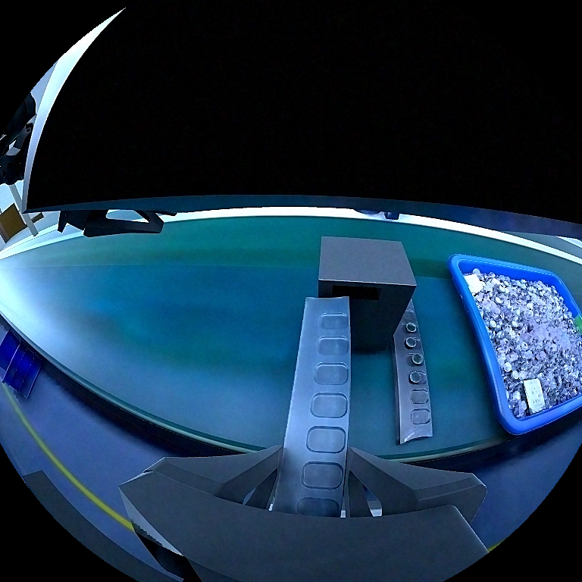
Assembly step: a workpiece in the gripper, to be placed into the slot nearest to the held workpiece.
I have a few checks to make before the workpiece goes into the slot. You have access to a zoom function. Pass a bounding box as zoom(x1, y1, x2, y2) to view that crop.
zoom(200, 220, 450, 470)
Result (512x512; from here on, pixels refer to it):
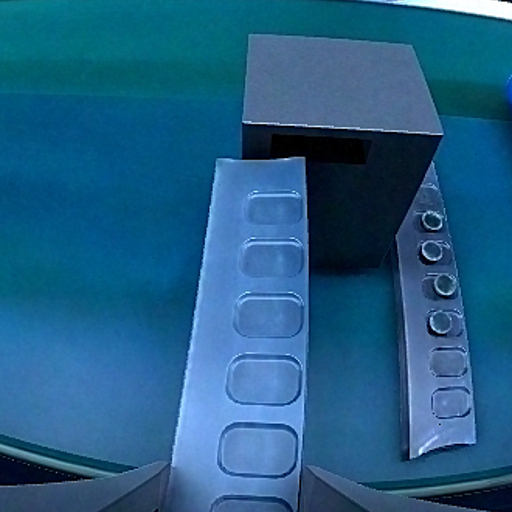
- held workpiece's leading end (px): [261, 165]
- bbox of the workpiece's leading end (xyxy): [216, 155, 304, 175]
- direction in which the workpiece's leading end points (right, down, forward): [0.14, -0.70, 0.70]
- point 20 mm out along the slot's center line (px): [323, 192]
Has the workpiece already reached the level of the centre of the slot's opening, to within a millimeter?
yes
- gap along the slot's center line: 1 mm
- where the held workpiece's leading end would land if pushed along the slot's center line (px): [261, 164]
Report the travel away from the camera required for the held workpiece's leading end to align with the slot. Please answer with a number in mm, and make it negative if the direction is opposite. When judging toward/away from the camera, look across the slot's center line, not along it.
-8
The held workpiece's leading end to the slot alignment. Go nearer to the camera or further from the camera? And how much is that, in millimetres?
8 mm nearer
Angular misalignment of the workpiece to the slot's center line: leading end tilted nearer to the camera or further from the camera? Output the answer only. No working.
further
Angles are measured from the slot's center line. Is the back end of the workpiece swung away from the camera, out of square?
No
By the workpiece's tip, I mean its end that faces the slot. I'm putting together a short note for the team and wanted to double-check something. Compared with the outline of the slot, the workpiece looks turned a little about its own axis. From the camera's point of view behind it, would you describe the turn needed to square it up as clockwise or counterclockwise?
Clockwise
